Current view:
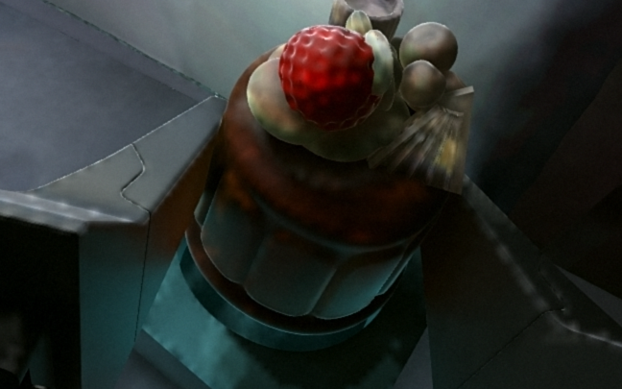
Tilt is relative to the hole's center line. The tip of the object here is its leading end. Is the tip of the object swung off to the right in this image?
No.
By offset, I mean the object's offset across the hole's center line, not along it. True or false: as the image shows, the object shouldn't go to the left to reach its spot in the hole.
False
